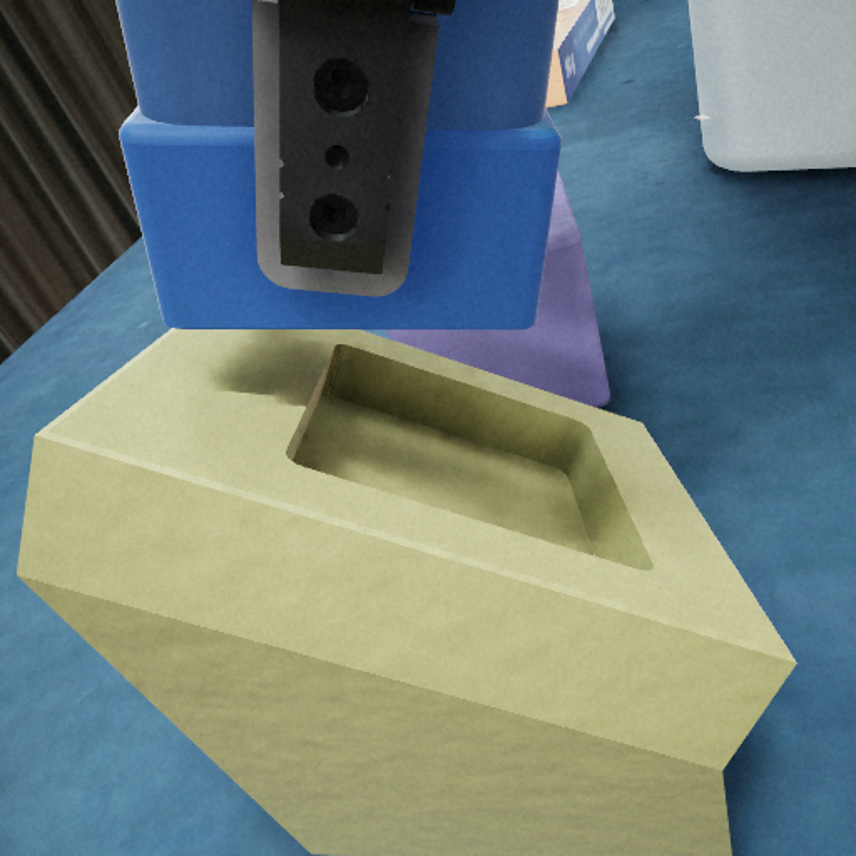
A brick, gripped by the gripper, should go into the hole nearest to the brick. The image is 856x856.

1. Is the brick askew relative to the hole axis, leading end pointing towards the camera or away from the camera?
away

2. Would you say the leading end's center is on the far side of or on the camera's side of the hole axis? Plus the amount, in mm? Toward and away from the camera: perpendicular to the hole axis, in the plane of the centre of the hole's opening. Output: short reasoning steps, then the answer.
Leading end at x=357, y=245, hole at x=469, y=437
Gap along the axis ≈ 27.7 mm
Pushed straight in, it lands at x=321, y=368
Its miss has a component of 16.9 px away from the camera
Scale that way ≈ 1.73 px/mm
Offset = 16.9 / 1.73 = 9.8 mm
So: 9.8 mm to the far side

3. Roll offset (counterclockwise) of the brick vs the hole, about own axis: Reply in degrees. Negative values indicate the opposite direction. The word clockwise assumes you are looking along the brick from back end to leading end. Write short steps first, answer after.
Across its leading end, its midline runs from x=197, y=243 to x=514, y=246
Matched to the hole, that would run from x=201, y=235 to x=516, y=254
So it's rolled about 7° counterclockwise
So: 7

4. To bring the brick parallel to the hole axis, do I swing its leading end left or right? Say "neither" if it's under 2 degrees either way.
left

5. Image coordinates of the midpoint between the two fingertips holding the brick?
x=344, y=184

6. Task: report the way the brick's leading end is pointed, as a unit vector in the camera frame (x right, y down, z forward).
[-0.03, 0.76, 0.65]

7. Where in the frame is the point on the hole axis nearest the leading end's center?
x=518, y=312
